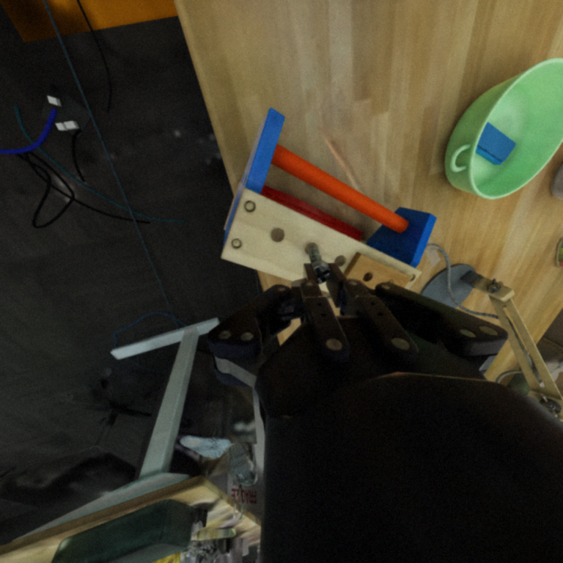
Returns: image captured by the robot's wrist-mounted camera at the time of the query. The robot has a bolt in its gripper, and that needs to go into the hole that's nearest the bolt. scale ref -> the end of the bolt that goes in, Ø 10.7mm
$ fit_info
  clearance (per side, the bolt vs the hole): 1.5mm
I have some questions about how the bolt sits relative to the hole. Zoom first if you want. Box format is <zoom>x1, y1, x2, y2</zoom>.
<zoom>260, 200, 360, 300</zoom>
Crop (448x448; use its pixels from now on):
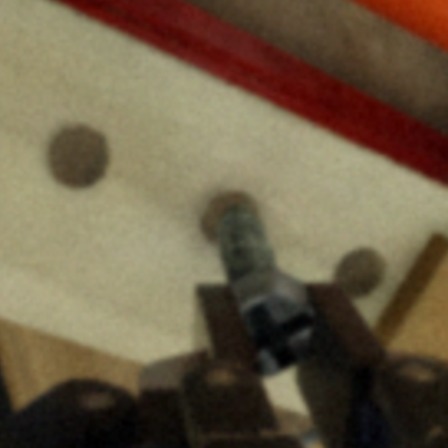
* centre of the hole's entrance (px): (230, 219)
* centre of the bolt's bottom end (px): (235, 217)
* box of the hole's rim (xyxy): [202, 191, 258, 247]
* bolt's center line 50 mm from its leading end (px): (270, 333)
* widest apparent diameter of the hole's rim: 60 px
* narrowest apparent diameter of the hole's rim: 51 px
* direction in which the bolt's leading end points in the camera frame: [0.00, -0.57, 0.82]
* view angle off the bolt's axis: 27 degrees
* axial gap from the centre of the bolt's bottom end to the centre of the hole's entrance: 0.0047 m
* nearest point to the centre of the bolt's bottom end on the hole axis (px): (237, 226)

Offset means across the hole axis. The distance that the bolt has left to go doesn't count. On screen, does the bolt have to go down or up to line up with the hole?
Down

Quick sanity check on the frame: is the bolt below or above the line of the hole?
Above

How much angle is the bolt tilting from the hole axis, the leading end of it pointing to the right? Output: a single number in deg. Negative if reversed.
12

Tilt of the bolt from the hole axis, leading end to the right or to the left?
right

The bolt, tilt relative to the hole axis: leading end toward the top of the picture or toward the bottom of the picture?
up

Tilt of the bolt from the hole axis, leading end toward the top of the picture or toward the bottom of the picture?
up
